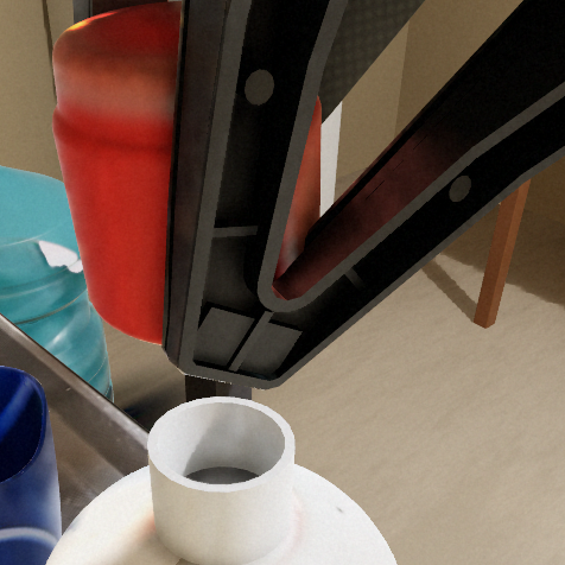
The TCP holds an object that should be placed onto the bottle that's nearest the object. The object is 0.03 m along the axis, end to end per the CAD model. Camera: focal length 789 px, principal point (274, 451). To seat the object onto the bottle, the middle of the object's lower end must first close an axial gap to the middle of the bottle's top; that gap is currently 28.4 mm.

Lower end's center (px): (205, 288)
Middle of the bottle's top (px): (221, 440)
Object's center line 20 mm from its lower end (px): (188, 124)
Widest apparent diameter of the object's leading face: 226 px
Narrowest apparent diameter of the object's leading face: 119 px
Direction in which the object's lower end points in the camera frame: [0.03, 0.74, 0.68]
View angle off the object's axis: 59 degrees
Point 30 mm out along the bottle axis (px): (219, 260)
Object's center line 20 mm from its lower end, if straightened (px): (201, 123)
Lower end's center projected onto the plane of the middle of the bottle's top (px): (210, 460)
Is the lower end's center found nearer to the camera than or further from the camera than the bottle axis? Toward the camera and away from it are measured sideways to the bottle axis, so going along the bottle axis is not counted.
Nearer
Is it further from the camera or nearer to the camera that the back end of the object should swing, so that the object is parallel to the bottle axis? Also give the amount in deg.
1 degree further
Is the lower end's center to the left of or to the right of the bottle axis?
Left
